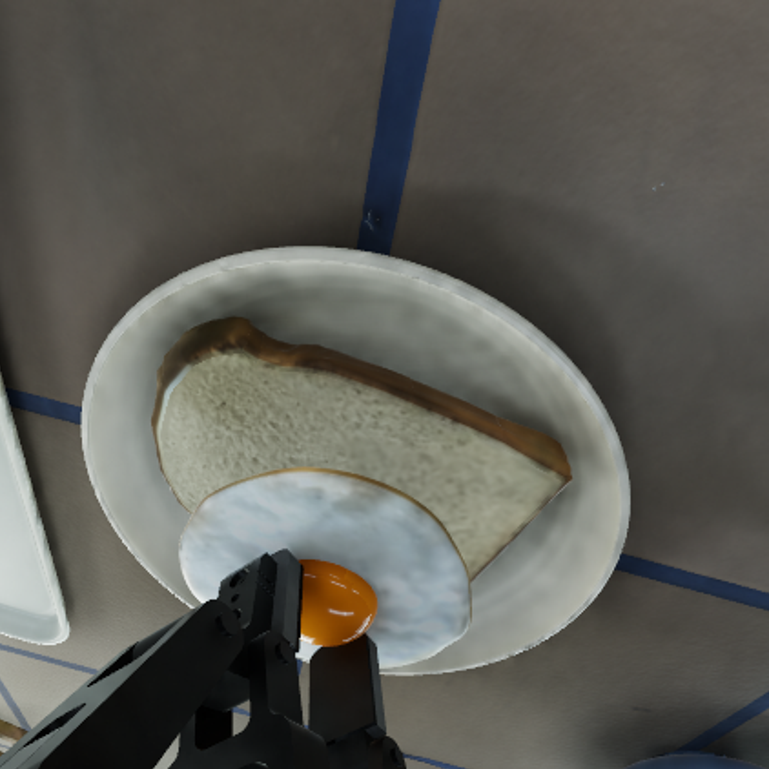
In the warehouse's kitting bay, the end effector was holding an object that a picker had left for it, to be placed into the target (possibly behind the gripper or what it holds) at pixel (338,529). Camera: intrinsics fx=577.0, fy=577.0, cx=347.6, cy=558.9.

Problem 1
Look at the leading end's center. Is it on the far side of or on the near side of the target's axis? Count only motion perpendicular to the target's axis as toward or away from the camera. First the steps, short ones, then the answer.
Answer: Leading end at (326, 581), target at (338, 529)
Gap along the axis ≈ 33.4 mm
Pushed straight in, it lands at (346, 510)
Its miss has a component of 20.5 px to the near side
Scale that way ≈ 1.89 px/mm
Offset = 20.5 / 1.89 = 10.8 mm
So: near side
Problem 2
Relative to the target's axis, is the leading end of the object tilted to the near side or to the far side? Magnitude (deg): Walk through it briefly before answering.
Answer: Leading end at (326, 581)
10 mm back along its center line: (319, 605)
If it were straight, that would be at (319, 605)
The difference has a component of 0.4 px to the near side
At about 1.87 px/mm, that's 0.4 / 1.87 = 0.2 mm
Its tail end leans asin(0.2 / 10) = 1° that way, so its leading end points to the far side
So: far side, 1 degree
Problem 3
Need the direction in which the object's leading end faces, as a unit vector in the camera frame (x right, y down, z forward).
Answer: [0.19, -0.72, 0.67]
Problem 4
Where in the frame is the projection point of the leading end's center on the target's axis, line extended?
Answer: (318, 599)
